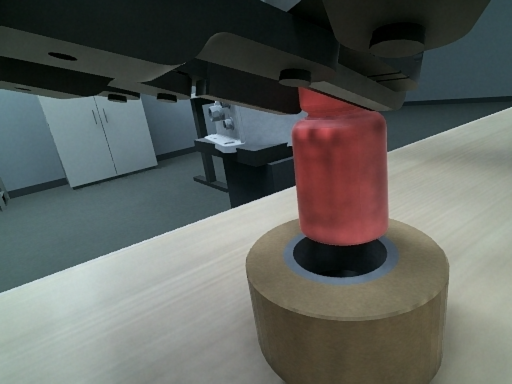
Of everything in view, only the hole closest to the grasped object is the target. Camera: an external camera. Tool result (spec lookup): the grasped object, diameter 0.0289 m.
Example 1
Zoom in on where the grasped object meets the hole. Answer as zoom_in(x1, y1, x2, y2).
zoom_in(240, 70, 480, 310)
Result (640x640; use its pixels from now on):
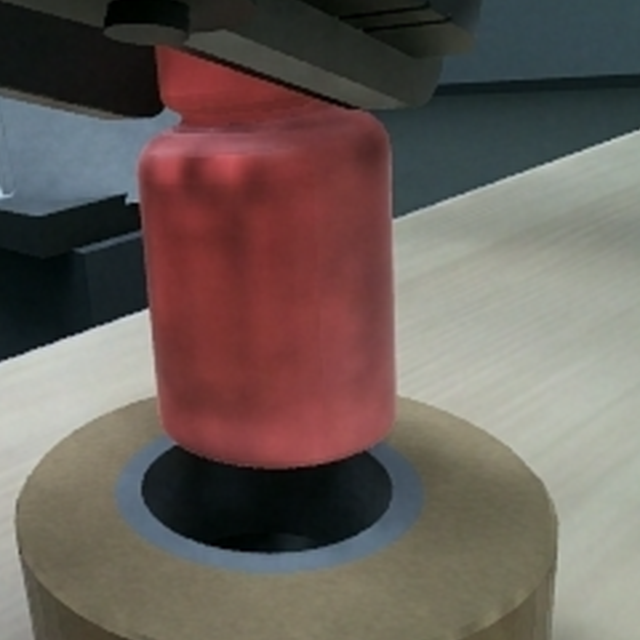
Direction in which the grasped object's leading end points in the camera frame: [0.14, 0.94, 0.31]
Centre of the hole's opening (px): (261, 481)
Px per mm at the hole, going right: 8.1
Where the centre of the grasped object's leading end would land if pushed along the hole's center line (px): (276, 469)
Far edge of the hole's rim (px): (259, 425)
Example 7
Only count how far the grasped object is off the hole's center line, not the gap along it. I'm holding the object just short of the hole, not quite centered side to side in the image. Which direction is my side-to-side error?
Rightward.
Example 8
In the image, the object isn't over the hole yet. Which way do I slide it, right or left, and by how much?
Left, 2 mm
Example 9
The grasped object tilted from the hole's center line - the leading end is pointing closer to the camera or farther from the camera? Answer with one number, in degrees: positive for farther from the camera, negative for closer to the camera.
0
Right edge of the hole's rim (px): (391, 480)
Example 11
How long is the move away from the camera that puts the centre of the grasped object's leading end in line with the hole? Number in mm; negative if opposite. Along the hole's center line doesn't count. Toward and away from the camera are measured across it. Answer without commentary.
-3
